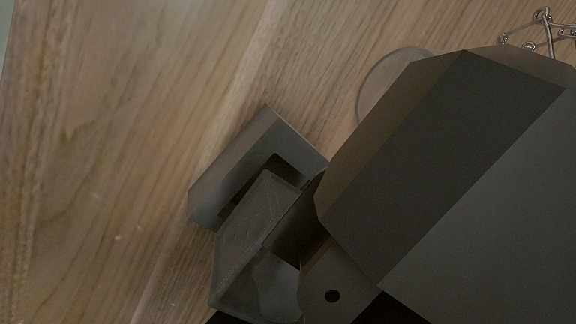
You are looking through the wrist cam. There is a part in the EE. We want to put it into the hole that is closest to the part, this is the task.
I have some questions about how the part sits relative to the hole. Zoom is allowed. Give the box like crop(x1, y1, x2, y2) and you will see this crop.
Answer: crop(150, 74, 400, 324)
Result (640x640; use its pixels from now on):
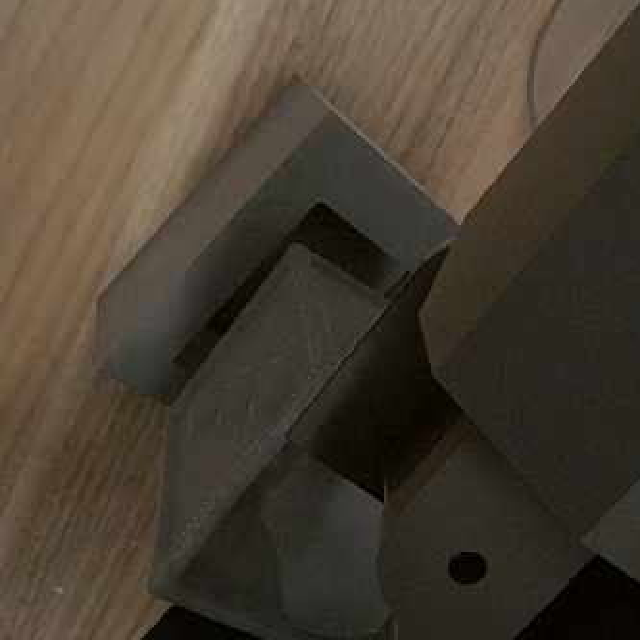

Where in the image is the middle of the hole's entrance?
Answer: [322, 334]

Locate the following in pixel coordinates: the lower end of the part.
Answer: [319, 379]

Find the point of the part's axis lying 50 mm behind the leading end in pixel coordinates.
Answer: [355, 526]

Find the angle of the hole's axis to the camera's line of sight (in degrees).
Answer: 38 deg

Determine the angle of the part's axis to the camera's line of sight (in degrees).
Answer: 34 deg

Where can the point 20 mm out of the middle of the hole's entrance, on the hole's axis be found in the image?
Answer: [344, 381]

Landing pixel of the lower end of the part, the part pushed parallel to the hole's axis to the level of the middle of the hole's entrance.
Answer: [306, 348]

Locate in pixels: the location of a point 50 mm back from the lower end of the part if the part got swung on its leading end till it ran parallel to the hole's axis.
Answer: [387, 540]

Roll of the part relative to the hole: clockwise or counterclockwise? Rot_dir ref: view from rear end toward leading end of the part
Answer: counterclockwise

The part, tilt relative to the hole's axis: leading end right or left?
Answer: right

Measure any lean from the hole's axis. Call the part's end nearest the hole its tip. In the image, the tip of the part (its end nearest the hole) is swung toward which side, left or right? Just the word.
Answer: right

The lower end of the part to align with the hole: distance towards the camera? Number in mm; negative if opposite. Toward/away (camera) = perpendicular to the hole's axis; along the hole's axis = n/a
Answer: 1.9

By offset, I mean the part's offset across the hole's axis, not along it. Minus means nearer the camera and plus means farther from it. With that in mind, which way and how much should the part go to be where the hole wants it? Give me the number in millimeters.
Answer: -1.9 mm

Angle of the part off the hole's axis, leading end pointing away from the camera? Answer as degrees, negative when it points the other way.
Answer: 8

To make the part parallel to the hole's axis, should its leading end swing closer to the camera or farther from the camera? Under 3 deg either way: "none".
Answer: closer
